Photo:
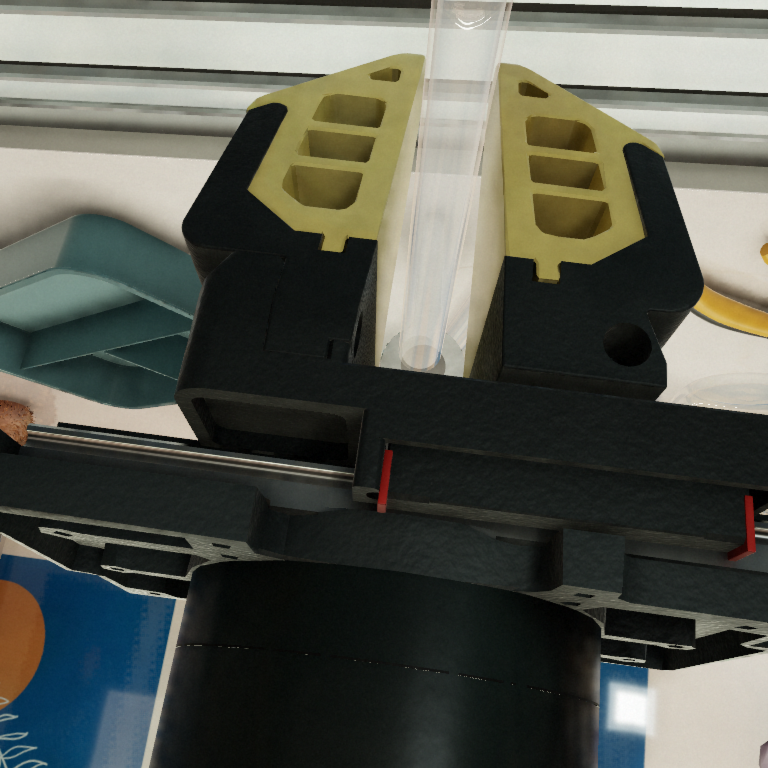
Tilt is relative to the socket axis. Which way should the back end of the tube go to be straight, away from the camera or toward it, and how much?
Toward the camera, 5 degrees.
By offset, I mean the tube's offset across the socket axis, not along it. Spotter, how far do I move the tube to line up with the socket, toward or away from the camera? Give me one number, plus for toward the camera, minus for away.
-4.3 mm
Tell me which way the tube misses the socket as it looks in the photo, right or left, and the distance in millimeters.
Left, 2.0 millimeters
